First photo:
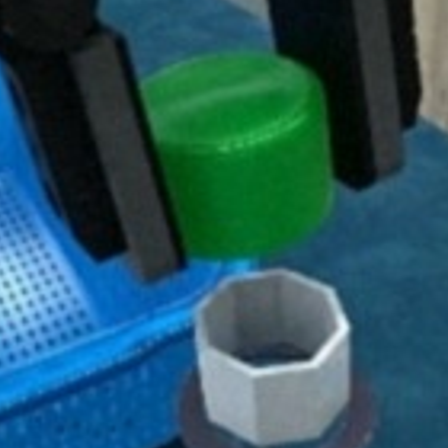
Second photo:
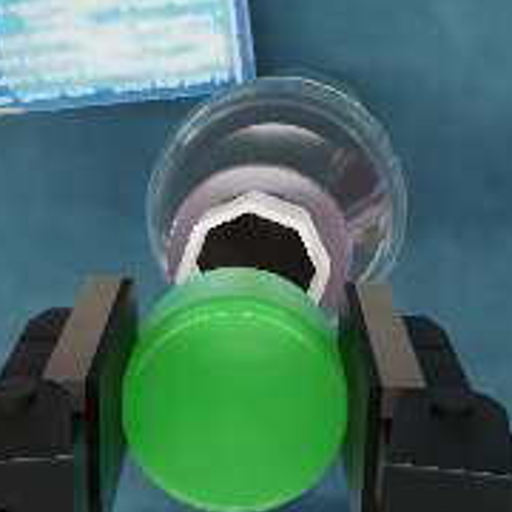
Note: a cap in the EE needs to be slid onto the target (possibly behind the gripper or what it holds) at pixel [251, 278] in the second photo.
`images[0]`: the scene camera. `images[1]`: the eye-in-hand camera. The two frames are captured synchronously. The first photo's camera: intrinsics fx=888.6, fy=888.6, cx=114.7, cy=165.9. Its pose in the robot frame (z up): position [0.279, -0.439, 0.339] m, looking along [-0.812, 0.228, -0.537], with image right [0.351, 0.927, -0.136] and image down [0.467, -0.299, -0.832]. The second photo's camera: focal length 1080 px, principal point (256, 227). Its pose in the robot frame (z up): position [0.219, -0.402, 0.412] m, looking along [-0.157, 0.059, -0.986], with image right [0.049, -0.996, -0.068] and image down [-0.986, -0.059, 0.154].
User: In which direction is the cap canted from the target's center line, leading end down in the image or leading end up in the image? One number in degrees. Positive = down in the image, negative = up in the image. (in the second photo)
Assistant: -1
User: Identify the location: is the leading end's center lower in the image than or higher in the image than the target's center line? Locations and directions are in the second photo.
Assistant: lower
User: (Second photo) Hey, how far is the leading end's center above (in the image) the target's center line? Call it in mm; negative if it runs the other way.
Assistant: -10
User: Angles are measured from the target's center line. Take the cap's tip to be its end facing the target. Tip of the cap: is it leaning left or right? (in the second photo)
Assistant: Left.
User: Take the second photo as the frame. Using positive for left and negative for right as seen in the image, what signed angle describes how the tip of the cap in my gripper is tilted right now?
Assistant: 4°
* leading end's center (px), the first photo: (235, 198)
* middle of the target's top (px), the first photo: (268, 318)
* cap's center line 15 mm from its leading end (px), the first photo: (222, 119)
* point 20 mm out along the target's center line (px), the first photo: (263, 219)
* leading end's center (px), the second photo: (237, 367)
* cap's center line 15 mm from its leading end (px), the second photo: (235, 400)
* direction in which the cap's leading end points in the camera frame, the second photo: [0.01, -0.18, 0.98]
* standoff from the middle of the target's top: 17 mm
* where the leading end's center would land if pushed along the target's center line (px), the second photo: (246, 337)
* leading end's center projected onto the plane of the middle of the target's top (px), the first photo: (241, 282)
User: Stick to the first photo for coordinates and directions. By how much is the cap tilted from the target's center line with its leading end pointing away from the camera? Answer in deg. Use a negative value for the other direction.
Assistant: 1
